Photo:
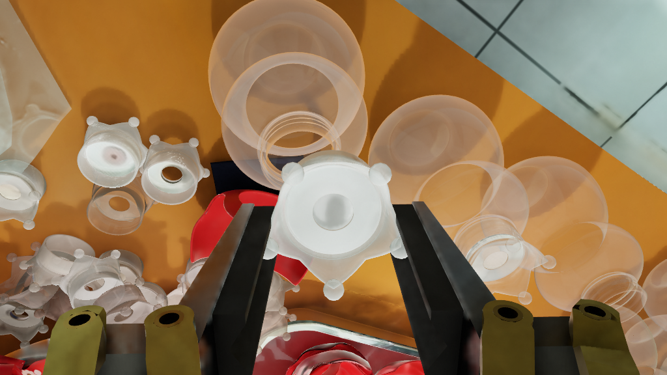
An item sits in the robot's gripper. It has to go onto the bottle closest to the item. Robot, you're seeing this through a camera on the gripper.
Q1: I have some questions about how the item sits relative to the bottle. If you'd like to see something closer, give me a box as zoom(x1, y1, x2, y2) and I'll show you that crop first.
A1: zoom(190, 60, 440, 310)
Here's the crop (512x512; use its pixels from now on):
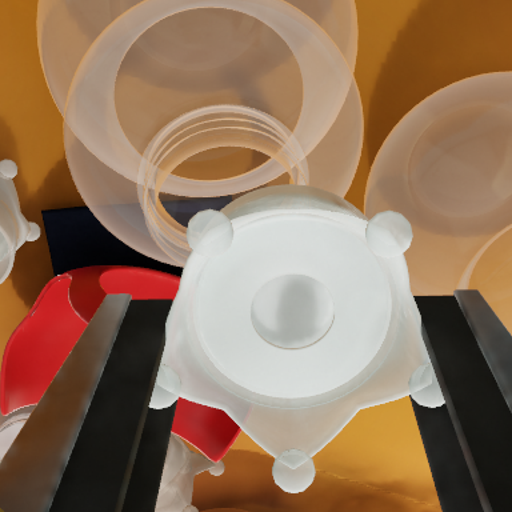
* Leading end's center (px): (289, 281)
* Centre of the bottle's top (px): (229, 211)
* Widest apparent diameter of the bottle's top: 163 px
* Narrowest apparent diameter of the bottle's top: 137 px
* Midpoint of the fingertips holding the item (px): (293, 344)
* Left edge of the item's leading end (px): (190, 299)
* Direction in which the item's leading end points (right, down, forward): [-0.05, -0.35, 0.94]
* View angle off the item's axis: 22°
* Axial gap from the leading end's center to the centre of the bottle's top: 36 mm
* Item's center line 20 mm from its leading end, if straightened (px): (304, 347)
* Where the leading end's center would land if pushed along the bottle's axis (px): (267, 189)
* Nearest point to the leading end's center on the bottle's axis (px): (245, 306)

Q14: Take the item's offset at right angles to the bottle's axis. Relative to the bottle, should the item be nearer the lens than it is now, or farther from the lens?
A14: Farther

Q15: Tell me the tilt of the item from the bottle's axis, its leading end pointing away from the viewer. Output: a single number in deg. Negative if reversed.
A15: +15

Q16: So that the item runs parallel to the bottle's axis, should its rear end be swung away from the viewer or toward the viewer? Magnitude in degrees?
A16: 15° away

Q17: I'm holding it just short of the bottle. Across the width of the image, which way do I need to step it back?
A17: To the left.

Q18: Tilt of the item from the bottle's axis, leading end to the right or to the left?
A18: Right

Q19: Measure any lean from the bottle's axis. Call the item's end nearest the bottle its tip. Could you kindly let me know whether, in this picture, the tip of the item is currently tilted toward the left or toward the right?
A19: The tip is tilted toward the right.
